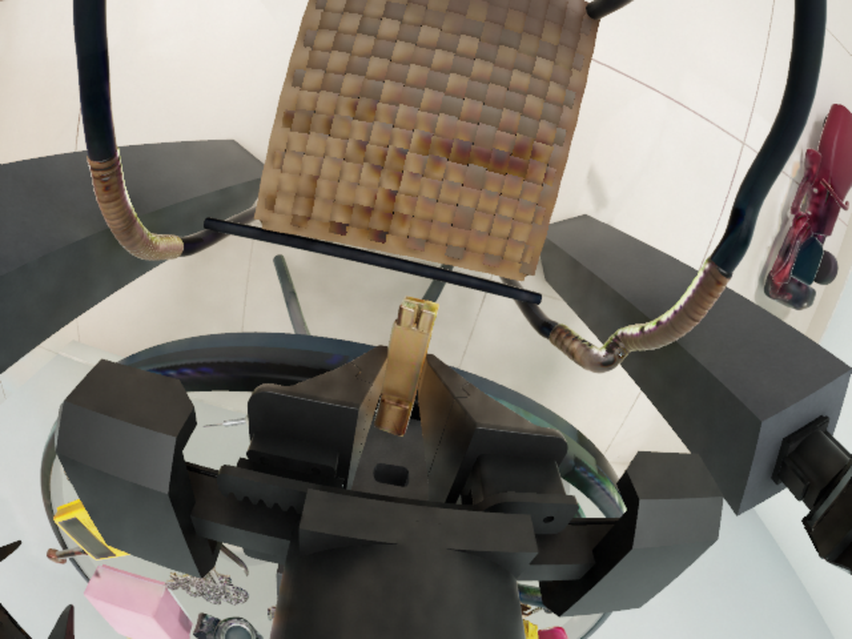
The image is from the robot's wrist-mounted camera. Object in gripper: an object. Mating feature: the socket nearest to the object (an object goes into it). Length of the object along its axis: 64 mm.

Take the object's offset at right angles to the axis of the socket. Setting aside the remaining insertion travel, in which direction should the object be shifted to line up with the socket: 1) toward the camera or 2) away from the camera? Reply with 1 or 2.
2
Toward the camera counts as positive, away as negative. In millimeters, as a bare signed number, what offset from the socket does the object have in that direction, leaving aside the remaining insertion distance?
1.7
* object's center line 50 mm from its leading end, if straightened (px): [413, 330]
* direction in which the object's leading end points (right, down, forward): [-0.22, 0.86, 0.46]
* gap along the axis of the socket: 31.2 mm
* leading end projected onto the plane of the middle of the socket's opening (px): [379, 474]
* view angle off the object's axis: 47°
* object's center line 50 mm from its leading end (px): [412, 335]
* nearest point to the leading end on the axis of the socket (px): [403, 427]
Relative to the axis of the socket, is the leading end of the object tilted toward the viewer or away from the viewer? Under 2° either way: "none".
away
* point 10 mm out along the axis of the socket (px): [394, 460]
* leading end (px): [390, 427]
